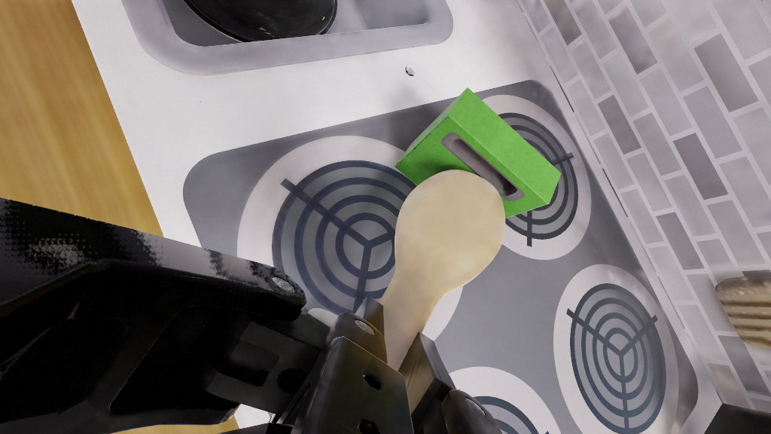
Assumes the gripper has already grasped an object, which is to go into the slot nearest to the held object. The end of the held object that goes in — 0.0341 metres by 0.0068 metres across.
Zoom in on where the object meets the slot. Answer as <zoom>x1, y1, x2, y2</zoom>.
<zoom>270, 50, 590, 370</zoom>
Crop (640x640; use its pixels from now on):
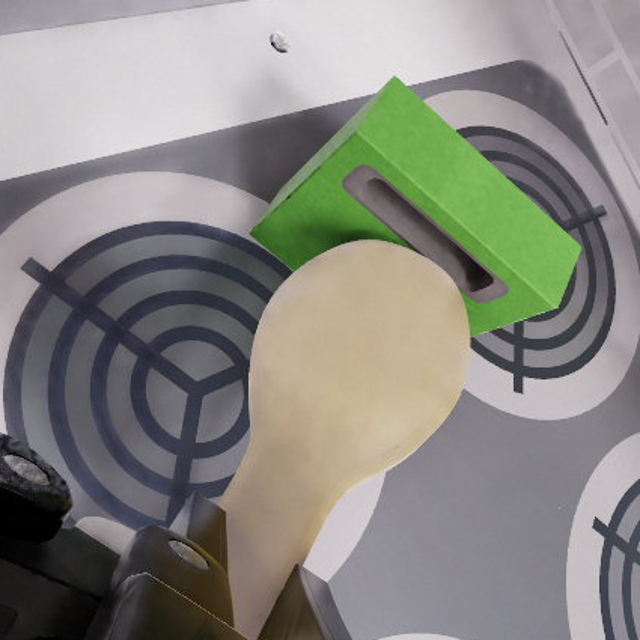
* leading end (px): (412, 254)
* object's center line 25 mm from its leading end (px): (366, 338)
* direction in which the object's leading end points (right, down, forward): [0.51, -0.77, 0.40]
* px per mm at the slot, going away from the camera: 3.1
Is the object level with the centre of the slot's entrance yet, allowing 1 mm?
yes
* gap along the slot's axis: 1 mm
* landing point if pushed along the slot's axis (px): (413, 253)
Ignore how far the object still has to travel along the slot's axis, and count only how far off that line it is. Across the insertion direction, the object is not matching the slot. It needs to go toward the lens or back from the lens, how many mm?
Toward the lens, 7 mm.
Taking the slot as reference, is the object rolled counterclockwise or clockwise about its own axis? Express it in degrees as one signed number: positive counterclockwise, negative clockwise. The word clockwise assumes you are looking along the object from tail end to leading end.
23.5
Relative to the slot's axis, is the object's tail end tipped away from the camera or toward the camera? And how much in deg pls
away, 1.4 degrees
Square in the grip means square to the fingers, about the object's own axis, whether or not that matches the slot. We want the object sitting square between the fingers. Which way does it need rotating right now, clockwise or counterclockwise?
It needs rotating clockwise, by 12.3°.
